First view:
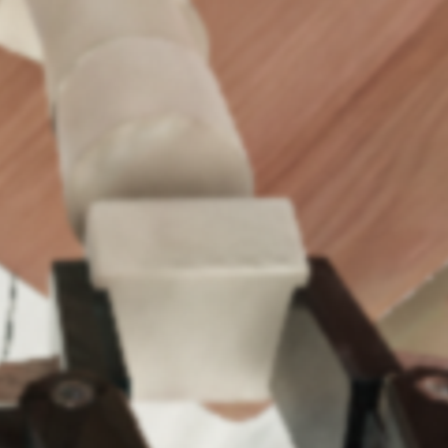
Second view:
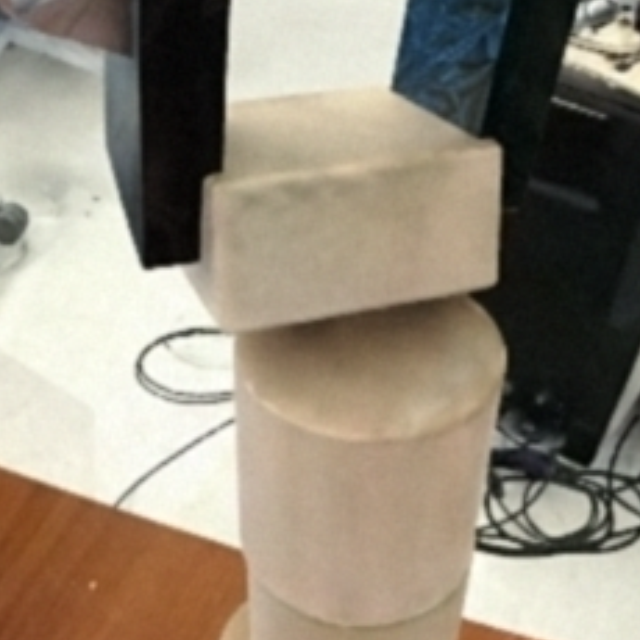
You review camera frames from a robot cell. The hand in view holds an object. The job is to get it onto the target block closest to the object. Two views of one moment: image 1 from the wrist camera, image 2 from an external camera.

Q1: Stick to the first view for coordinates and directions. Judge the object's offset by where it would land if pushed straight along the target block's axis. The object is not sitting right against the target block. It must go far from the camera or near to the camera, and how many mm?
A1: Near to the camera, by 9.4 mm.
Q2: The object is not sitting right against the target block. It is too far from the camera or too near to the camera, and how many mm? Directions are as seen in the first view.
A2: Too far from the camera, by 9.4 mm.
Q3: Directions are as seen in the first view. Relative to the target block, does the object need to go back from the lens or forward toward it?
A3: Forward toward the lens, 9.4 mm.
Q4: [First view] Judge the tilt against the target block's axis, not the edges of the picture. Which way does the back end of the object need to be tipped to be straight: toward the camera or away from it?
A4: The back end needs to be tipped toward the camera.
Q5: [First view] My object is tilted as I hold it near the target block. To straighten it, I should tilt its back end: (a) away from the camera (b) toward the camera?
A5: b
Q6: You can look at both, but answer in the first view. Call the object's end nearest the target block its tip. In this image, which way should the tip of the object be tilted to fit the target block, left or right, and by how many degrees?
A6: Left, 5 degrees
